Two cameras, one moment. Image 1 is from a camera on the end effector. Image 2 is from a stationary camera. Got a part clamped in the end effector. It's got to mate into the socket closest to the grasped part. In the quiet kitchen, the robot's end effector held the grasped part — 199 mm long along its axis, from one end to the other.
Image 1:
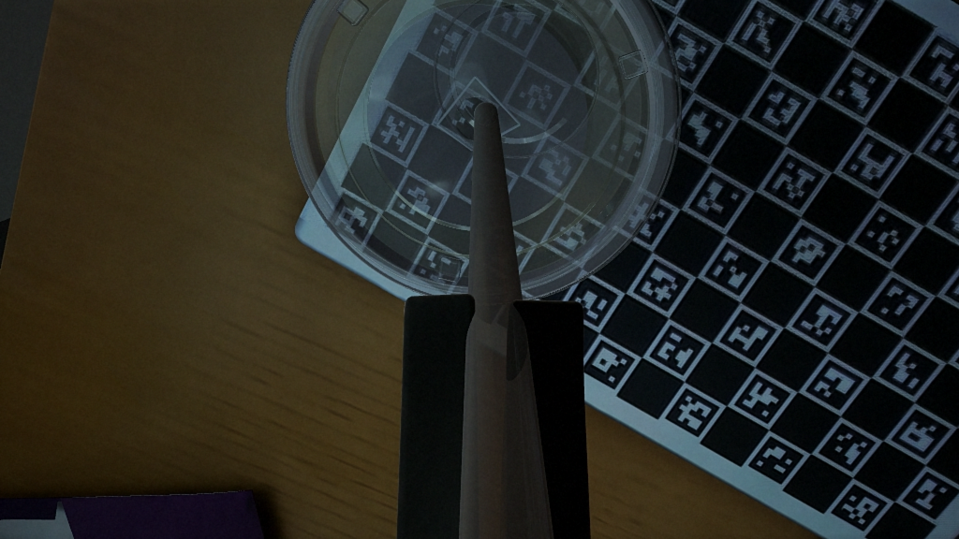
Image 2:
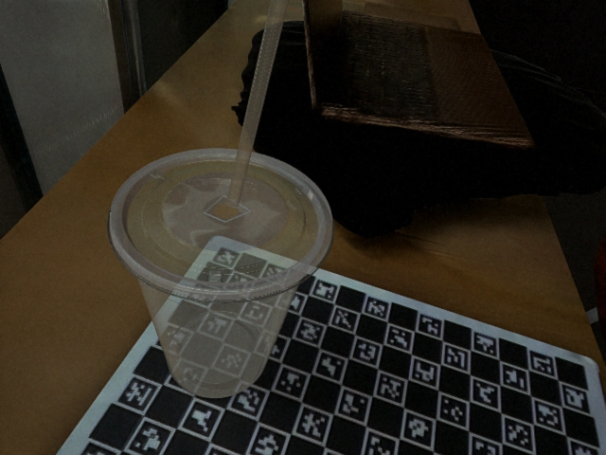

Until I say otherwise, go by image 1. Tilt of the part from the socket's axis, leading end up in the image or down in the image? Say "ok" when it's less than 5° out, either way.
ok

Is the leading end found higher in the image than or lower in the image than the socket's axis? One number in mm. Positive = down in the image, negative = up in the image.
-1

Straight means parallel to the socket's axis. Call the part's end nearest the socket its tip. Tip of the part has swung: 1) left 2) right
1

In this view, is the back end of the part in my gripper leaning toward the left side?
No
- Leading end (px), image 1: [486, 113]
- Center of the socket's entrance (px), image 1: [480, 115]
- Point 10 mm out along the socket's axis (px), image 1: [473, 121]
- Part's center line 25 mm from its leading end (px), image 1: [487, 130]
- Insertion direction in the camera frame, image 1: [0.15, -0.30, 0.94]
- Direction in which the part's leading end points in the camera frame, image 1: [0.00, -0.31, 0.95]
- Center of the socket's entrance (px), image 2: [228, 208]
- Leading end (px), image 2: [232, 203]
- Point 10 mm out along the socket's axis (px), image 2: [228, 191]
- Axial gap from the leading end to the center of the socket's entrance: 2 mm
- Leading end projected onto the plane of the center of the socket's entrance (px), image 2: [232, 206]
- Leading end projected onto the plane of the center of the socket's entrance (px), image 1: [487, 112]

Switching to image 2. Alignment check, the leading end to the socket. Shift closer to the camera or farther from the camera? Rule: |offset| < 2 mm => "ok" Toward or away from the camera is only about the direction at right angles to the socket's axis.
ok

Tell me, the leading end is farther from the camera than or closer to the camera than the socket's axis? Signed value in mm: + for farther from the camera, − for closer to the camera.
1
